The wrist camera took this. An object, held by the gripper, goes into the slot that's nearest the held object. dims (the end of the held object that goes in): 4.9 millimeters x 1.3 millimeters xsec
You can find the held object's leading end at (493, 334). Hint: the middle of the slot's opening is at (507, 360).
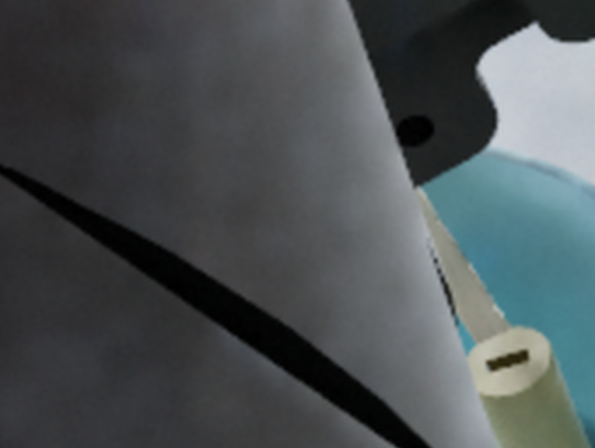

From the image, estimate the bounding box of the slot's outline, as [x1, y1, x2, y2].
[484, 348, 530, 373]
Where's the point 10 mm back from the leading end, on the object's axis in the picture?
(455, 278)
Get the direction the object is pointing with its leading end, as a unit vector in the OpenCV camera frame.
[0.46, 0.76, 0.46]
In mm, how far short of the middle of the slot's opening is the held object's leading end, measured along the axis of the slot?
3.5 mm
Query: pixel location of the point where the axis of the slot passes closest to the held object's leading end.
(499, 343)
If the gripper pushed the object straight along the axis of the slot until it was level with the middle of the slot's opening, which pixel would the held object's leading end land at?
(500, 352)
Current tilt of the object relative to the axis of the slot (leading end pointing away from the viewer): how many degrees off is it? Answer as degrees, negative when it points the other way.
-11
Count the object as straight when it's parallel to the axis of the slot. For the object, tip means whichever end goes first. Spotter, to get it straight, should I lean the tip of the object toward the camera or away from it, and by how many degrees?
Away from the camera, 11°
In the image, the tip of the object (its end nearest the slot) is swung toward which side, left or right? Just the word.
right
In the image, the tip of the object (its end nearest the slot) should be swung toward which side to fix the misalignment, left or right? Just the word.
left
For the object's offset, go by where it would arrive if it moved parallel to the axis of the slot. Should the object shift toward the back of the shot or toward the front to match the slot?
Toward the front
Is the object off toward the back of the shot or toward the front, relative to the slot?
Toward the back
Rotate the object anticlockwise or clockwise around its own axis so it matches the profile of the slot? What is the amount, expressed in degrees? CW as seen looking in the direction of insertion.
Hard to tell from this view: somewhere between 7 deg clockwise and 24 deg anticlockwise. A closer look or another angle would help.
